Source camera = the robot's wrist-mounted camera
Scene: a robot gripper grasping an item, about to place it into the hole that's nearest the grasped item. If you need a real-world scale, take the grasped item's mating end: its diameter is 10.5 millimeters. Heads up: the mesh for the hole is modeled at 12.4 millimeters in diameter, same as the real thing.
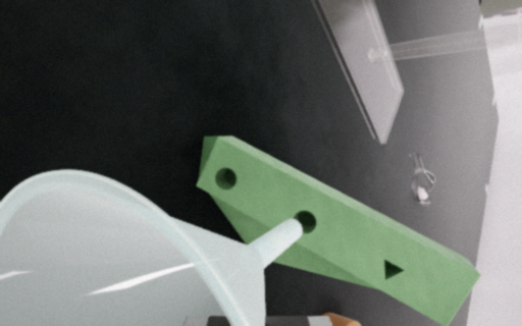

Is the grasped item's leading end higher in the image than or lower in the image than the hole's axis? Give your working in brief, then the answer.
Leading end at (292, 229), hole at (304, 222)
Gap along the axis ≈ 22.2 mm
Pushed straight in, it lands at (300, 218)
Its miss has a component of 3.6 px up in the image
Scale that way ≈ 1.87 px/mm
Offset = 3.6 / 1.87 = 1.9 mm
Answer: higher

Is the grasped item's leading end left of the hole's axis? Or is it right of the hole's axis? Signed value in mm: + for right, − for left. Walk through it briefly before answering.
Leading end at (292, 229), hole at (304, 222)
Gap along the axis ≈ 22.2 mm
Pushed straight in, it lands at (300, 218)
Its miss has a component of 4.3 px left
Scale that way ≈ 1.89 px/mm
Offset = 4.3 / 1.89 = 2.3 mm
Answer: -2.3

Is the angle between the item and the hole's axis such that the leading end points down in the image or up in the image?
up

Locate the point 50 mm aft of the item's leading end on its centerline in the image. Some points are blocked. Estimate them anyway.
(236, 271)

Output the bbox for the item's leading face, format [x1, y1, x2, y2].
[282, 218, 302, 239]

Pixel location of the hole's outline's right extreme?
(316, 222)

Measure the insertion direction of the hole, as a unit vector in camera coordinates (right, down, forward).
[0.26, -0.09, 0.96]
